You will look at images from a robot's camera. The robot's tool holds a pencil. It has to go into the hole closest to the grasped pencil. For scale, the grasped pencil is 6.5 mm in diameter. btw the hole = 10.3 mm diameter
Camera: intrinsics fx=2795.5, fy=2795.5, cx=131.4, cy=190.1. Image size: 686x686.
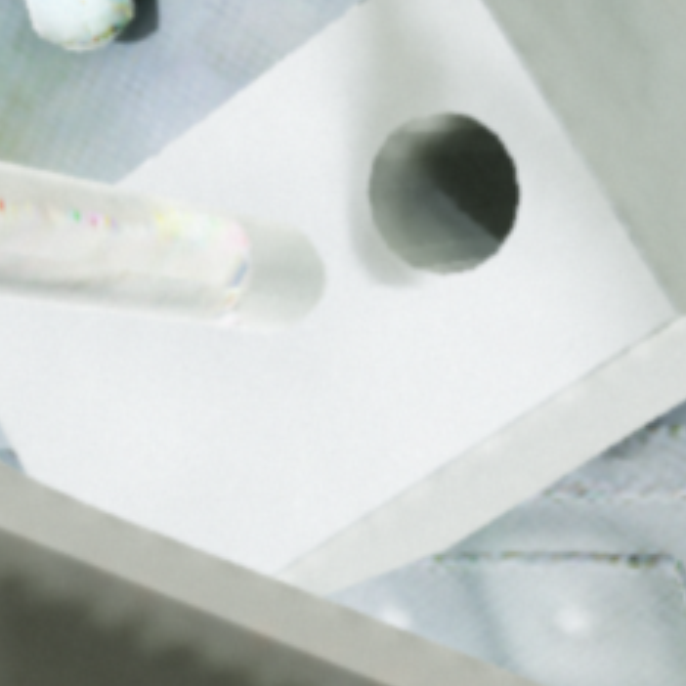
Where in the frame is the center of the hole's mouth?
(442, 193)
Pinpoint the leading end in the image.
(291, 280)
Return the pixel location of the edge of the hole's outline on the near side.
(519, 182)
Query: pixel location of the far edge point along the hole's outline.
(368, 202)
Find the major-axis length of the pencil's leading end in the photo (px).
95 px
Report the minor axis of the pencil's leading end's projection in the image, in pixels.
85 px
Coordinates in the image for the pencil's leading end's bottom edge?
(294, 327)
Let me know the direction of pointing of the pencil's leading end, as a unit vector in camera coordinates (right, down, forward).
[0.46, 0.10, 0.88]
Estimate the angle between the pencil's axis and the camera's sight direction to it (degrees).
25°
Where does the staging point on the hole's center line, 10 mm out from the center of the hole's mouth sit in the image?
(377, 199)
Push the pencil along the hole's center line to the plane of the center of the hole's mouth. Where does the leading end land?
(406, 262)
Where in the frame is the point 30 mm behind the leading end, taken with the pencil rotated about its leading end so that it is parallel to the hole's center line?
(24, 320)
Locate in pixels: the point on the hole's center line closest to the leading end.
(330, 204)
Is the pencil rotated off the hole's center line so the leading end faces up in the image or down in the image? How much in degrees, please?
down, 8°
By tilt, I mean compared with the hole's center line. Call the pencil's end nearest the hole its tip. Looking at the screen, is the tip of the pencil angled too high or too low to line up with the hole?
Too low
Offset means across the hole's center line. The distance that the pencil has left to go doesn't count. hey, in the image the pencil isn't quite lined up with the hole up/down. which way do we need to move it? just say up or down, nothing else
up
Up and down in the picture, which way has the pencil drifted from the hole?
Down
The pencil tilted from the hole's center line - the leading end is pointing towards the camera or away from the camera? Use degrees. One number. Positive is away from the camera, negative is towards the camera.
+3
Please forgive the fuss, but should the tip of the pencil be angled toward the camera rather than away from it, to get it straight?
Yes
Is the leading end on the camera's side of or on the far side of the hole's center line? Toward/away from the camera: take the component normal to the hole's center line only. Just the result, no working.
far side
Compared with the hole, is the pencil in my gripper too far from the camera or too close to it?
It's too far from the camera.
